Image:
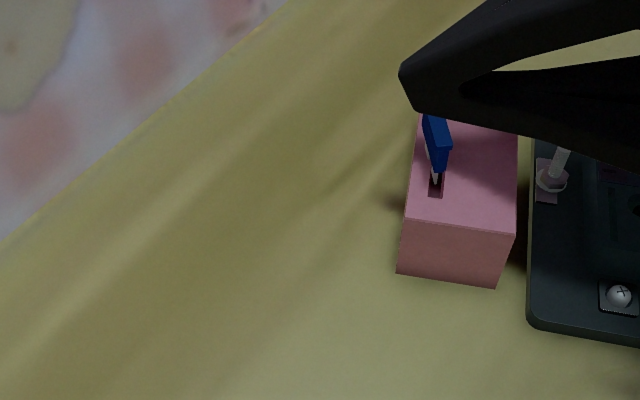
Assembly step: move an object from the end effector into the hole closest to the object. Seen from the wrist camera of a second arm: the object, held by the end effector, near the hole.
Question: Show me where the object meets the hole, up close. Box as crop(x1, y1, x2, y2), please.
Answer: crop(350, 80, 480, 210)
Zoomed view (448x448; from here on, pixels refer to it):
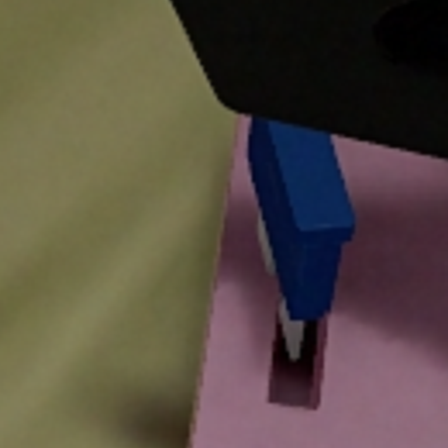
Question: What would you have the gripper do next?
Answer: Roll the object 17 degrees clockwise, as seen from its top. Move the object 2.4 mm right and 1.7 mm towards the camera. Then guide it straight in.
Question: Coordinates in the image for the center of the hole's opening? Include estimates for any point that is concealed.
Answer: [303, 316]
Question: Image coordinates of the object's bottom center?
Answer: [277, 294]
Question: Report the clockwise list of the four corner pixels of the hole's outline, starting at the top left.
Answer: [287, 227], [337, 234], [319, 410], [266, 402]
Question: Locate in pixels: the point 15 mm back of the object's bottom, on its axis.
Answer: [297, 165]
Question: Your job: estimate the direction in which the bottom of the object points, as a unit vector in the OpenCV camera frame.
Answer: [0.02, 0.61, 0.79]
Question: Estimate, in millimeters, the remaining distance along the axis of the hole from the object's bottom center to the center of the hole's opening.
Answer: 0.1 mm
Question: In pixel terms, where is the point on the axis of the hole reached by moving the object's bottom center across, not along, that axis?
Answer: [303, 315]
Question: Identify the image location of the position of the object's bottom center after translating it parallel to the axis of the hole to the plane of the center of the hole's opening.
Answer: [277, 295]
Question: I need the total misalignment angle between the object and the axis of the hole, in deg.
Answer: 1 degree
